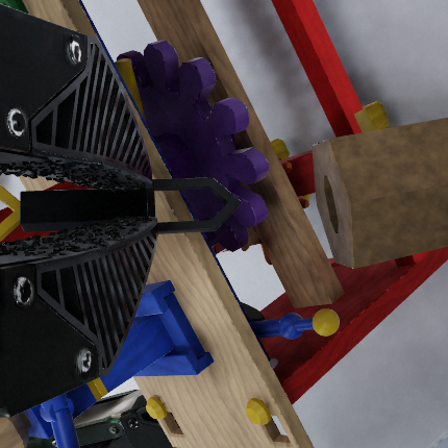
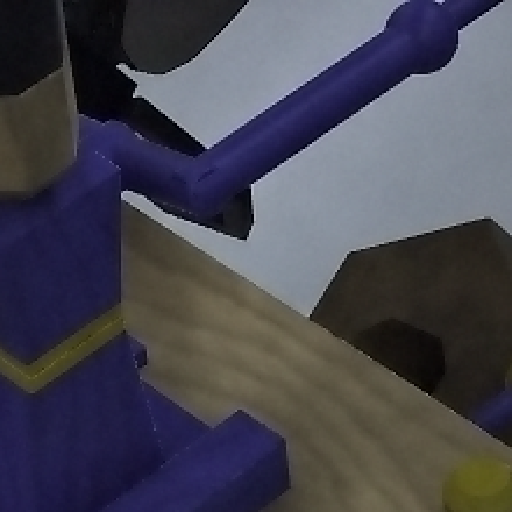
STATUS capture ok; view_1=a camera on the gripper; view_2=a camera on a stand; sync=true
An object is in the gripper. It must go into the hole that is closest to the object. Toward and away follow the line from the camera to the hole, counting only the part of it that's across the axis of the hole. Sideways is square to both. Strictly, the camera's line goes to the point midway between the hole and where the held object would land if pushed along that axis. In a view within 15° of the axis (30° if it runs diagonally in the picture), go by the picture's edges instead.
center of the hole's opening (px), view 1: (331, 204)
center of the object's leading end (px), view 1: (240, 203)
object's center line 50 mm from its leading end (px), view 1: (48, 210)
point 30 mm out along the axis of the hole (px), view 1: (231, 225)
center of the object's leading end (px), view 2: (249, 231)
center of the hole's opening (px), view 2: (394, 362)
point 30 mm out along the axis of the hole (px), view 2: (248, 246)
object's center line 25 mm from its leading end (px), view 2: (105, 117)
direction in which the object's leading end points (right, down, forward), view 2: [0.69, 0.51, 0.51]
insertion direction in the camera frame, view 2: [0.62, 0.45, 0.64]
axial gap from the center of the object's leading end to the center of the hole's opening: 26 mm
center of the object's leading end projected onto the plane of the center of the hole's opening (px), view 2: (377, 333)
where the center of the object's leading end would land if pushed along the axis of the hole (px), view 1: (329, 185)

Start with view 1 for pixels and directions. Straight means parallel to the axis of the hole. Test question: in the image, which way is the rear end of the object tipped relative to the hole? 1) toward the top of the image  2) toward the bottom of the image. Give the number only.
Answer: 1

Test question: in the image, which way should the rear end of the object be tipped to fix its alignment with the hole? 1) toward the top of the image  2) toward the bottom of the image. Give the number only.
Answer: 2

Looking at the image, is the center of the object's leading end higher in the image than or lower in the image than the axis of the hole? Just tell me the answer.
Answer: higher

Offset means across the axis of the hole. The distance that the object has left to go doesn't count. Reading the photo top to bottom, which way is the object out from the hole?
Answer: Toward the top

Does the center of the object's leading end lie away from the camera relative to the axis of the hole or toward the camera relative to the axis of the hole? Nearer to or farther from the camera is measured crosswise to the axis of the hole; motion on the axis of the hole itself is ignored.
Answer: toward

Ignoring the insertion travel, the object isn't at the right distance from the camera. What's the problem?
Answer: It's too close to the camera.

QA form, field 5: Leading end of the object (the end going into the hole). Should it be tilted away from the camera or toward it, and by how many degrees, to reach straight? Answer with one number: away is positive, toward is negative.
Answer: -1.6°

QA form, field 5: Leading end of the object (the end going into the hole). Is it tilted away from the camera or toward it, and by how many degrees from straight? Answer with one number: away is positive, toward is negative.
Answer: 1.6°

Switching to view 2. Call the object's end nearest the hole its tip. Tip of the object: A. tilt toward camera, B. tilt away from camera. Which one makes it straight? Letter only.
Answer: B

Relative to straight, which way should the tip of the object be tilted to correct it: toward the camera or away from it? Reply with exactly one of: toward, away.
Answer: away
